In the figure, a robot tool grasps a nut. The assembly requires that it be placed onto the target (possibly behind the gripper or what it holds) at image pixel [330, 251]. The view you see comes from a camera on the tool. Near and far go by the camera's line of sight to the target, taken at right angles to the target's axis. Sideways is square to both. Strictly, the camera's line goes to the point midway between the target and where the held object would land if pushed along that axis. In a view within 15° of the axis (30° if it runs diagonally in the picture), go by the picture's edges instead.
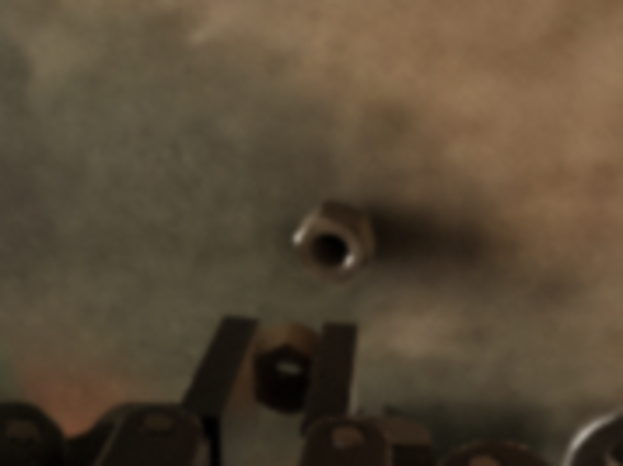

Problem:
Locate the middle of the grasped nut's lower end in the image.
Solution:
(292, 354)
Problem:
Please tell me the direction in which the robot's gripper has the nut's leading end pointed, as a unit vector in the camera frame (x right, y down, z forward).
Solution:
[0.06, -0.35, 0.93]
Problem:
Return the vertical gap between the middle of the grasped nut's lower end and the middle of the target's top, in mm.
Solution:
26.0
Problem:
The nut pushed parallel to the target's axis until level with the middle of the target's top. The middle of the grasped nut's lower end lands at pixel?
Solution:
(325, 284)
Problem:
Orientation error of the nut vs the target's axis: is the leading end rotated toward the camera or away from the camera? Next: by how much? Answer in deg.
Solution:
4° away
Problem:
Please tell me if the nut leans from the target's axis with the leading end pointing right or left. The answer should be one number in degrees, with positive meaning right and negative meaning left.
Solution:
-7
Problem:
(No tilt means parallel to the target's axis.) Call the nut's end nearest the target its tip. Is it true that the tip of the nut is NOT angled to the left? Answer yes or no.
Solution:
no
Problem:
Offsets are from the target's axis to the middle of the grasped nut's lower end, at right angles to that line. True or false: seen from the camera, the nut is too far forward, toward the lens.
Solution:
False
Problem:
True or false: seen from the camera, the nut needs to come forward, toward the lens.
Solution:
True
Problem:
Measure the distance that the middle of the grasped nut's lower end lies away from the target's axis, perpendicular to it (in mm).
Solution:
8.1
